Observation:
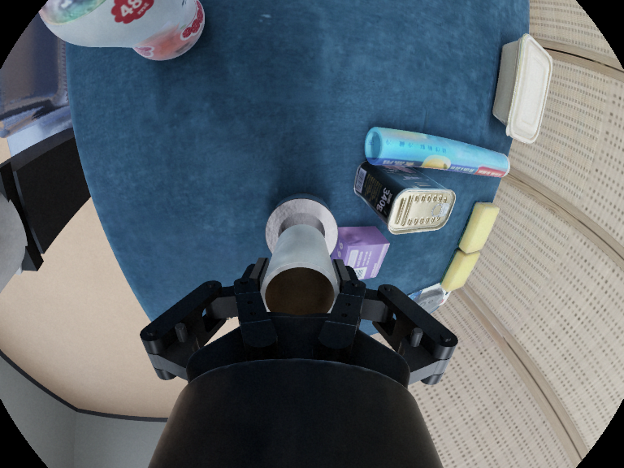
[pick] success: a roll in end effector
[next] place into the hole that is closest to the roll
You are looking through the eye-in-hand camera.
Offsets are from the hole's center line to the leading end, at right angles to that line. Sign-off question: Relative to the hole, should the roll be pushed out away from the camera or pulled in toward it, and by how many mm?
In toward the camera, 3.3 mm
